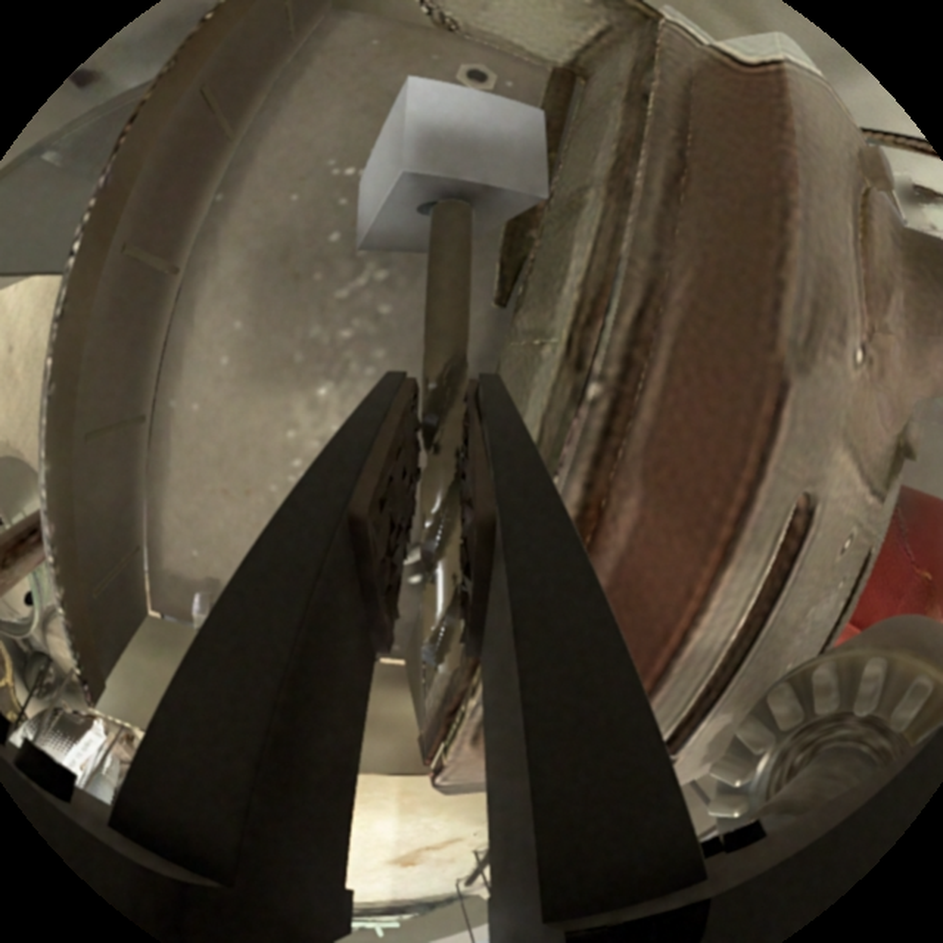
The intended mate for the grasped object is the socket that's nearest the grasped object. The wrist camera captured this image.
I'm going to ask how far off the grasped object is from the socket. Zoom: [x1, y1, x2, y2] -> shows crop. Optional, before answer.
[370, 130, 600, 360]
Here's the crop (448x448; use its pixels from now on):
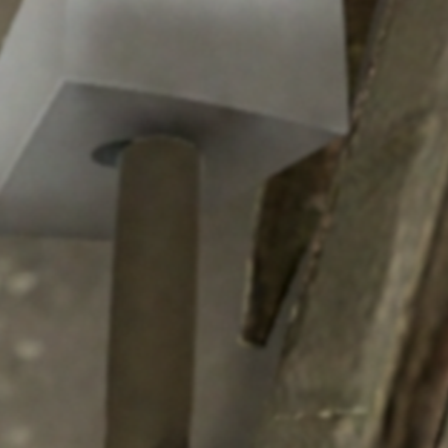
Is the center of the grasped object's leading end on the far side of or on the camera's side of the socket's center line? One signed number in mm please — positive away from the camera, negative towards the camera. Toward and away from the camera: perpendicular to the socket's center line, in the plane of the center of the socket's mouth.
-5
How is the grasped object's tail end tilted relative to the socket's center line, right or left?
left
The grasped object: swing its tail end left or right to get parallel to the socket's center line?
right
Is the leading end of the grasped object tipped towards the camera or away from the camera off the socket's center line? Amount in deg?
7 deg away
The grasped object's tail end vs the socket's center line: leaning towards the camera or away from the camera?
towards
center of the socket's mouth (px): (133, 155)
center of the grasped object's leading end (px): (161, 153)
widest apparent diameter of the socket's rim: 84 px
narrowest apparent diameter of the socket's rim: 30 px
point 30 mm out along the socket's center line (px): (131, 370)
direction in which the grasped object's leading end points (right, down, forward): [0.03, -0.99, -0.15]
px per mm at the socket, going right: 7.7
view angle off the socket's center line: 67 deg
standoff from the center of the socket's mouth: 2 mm
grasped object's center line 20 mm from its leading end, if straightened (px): (160, 301)
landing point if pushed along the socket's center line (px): (161, 139)
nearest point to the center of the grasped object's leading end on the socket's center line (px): (133, 168)
